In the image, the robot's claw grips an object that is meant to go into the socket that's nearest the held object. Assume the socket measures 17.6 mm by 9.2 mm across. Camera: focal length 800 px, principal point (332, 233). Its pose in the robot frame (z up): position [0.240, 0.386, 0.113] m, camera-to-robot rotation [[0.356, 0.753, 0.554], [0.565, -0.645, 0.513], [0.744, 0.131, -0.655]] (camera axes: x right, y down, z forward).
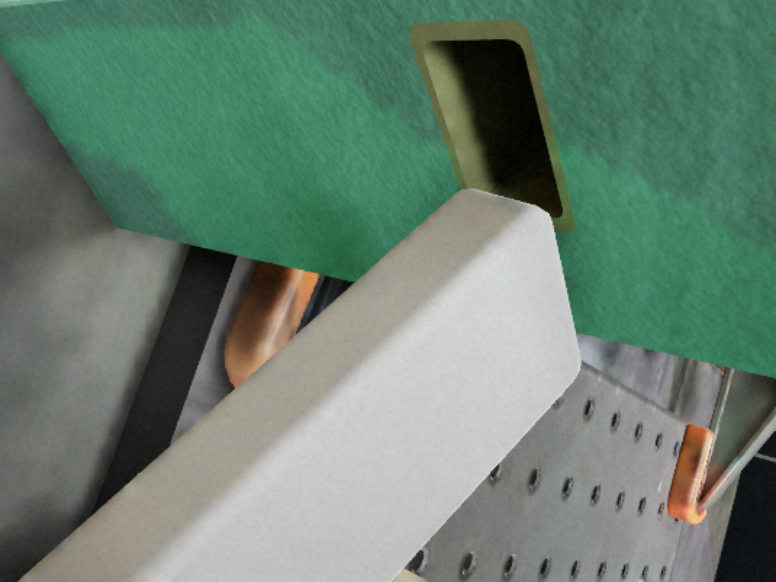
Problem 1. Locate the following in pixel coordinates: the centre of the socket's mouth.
(494, 133)
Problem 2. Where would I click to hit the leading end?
(533, 268)
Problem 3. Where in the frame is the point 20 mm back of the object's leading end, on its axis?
(346, 451)
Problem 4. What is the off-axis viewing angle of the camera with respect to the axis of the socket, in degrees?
46
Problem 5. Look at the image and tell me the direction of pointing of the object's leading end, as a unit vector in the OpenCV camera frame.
[0.72, -0.59, 0.37]
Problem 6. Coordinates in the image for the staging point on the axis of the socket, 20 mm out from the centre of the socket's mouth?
(364, 297)
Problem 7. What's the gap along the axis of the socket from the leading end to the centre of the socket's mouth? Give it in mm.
9 mm
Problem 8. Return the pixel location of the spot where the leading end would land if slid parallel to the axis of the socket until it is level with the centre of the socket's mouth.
(583, 191)
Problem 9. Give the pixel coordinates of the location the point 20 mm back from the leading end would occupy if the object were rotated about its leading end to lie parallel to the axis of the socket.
(394, 480)
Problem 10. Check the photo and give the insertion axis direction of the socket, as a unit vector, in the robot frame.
[0.00, 1.00, 0.00]
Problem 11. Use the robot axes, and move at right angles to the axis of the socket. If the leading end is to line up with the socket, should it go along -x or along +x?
-x
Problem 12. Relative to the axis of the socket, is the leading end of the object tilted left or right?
Right
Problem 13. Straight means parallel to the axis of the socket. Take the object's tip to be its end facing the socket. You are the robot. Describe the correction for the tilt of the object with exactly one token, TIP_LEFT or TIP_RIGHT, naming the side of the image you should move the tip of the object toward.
TIP_LEFT
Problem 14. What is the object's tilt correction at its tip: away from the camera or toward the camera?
The tip needs 7° away from the camera.
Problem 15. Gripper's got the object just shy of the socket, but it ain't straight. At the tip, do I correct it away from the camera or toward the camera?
Away
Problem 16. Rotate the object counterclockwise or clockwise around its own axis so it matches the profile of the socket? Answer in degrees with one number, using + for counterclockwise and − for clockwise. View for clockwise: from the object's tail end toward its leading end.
-2
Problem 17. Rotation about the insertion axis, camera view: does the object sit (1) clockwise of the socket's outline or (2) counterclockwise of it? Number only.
2
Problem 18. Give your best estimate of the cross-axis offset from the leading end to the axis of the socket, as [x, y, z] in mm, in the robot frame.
[-5.4, 0.0, -6.8]
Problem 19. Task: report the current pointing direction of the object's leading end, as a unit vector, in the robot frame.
[0.01, 0.98, 0.21]
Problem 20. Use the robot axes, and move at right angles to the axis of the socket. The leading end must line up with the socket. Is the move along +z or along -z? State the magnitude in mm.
7 mm -z
